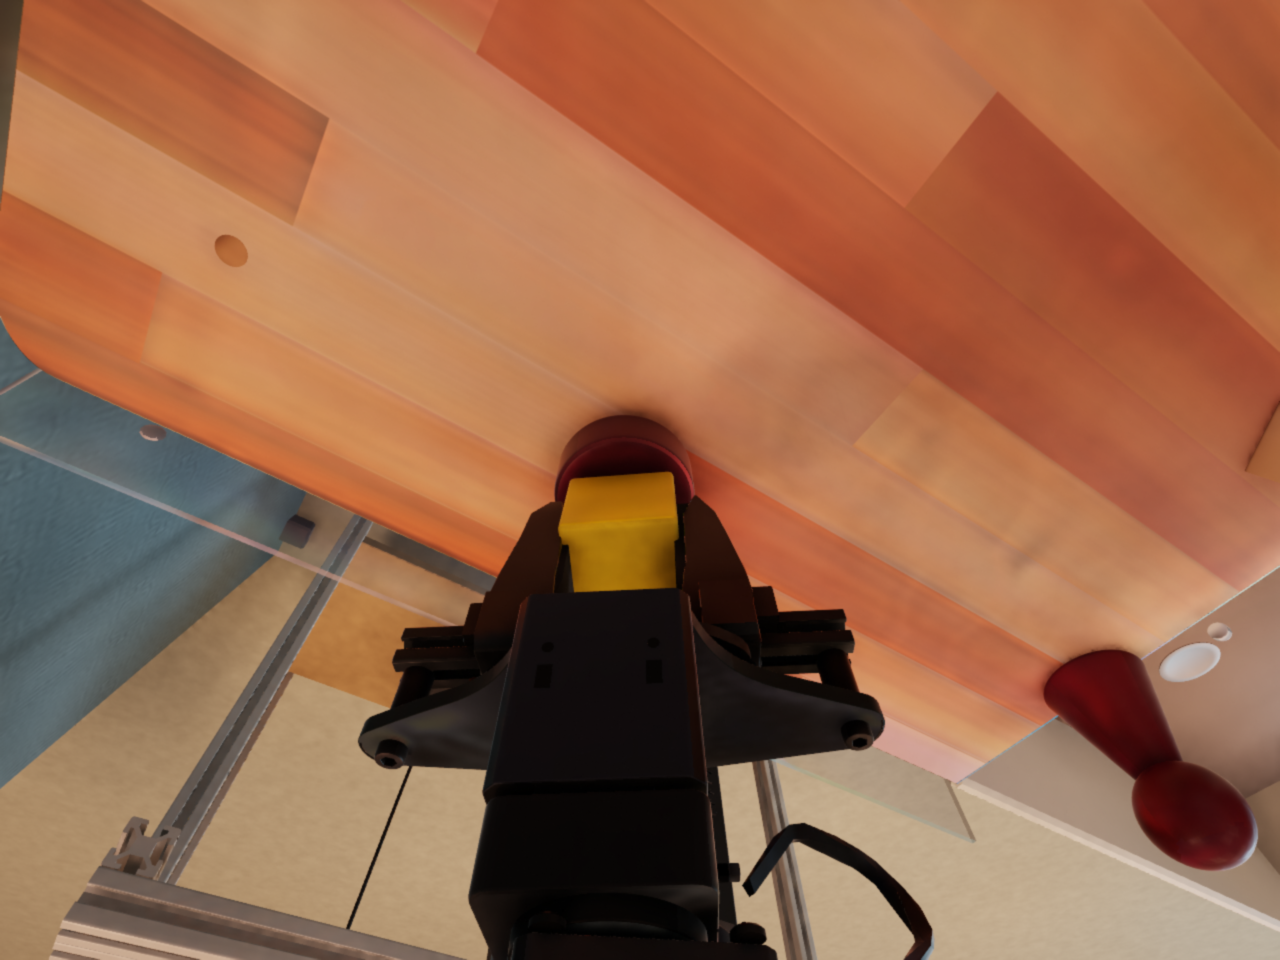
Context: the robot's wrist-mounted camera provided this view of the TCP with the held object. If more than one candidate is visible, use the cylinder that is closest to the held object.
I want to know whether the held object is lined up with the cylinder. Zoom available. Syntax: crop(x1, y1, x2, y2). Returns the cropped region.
crop(510, 400, 740, 630)
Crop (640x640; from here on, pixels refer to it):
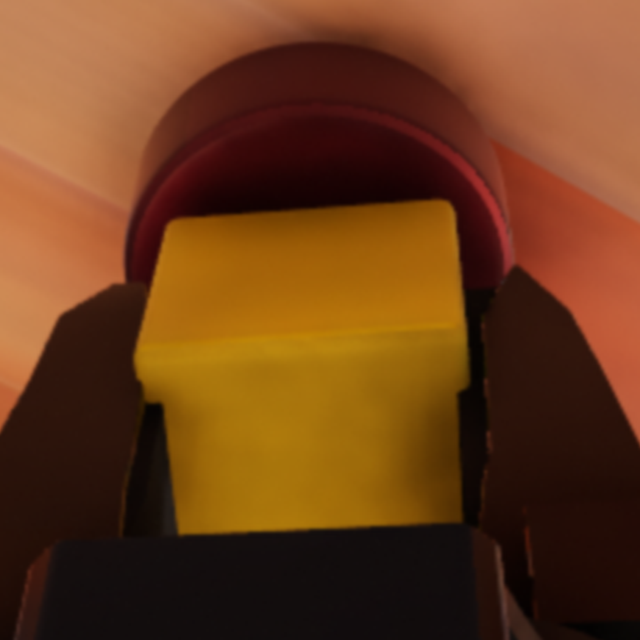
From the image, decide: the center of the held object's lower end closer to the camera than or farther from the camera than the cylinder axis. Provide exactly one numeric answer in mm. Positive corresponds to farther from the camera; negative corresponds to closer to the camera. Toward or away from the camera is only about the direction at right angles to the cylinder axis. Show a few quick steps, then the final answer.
Leading end at (321, 329), cylinder at (318, 280)
Gap along the axis ≈ 4.7 mm
Pushed straight on, it lands at (321, 304)
Its miss has a component of 23.4 px farther from the camera
Scale that way ≈ 7.67 px/mm
Offset = 23.4 / 7.67 = 3.1 mm
So: 3.1
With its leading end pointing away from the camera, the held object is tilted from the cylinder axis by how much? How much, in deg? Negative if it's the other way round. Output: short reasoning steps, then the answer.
Leading end at (321, 329)
20 mm back along its center line: (316, 426)
If it were straight, that would be at (319, 449)
The difference has a component of 21.9 px closer to the camera
At about 8.14 px/mm, that's 21.9 / 8.14 = 2.7 mm
Its tail end leans asin(2.7 / 20) = 8° that way, so its leading end points farther from the camera
So: 8
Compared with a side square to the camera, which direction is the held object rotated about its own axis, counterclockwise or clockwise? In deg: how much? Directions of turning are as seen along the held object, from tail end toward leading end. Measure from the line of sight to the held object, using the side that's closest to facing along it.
Counterclockwise, 8 degrees
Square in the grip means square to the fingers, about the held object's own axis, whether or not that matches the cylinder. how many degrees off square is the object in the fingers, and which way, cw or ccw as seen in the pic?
2° ccw
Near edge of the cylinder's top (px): (320, 109)
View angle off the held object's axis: 28 degrees
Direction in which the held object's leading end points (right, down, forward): [0.01, -0.41, 0.91]
